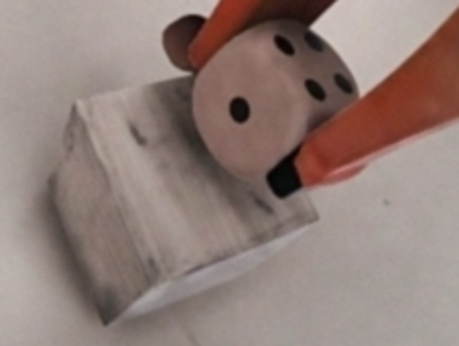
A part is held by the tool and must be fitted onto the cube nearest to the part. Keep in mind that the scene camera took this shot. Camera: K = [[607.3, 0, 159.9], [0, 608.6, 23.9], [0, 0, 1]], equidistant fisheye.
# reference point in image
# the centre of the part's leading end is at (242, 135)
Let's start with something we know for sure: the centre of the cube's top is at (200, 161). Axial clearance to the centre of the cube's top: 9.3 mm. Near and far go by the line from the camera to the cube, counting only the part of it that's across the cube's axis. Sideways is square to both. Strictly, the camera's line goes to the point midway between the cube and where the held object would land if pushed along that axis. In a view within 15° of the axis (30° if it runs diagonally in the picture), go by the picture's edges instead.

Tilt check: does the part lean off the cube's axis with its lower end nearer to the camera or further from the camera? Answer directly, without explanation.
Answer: nearer

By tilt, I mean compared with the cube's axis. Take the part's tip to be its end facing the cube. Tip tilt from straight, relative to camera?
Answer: 15° toward the camera.

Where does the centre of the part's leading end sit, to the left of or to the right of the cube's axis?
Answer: right

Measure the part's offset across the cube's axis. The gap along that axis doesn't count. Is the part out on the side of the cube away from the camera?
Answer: Yes

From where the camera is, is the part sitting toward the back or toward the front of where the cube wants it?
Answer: back

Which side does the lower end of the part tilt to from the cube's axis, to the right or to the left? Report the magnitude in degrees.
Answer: left, 6 degrees

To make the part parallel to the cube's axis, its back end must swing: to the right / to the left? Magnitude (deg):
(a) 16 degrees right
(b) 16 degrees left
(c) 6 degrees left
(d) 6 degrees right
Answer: c

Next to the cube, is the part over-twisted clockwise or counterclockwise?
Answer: counterclockwise

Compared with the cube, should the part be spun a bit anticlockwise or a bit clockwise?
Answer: clockwise

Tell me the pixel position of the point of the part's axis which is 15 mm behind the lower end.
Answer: (281, 96)

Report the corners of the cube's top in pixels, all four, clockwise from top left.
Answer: (72, 98), (237, 62), (322, 218), (151, 288)

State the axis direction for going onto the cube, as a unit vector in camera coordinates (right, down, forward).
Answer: [-0.29, 0.61, 0.74]

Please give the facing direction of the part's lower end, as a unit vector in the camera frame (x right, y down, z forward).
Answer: [-0.51, 0.66, 0.56]

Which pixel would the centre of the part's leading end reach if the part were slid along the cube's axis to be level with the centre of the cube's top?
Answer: (227, 153)
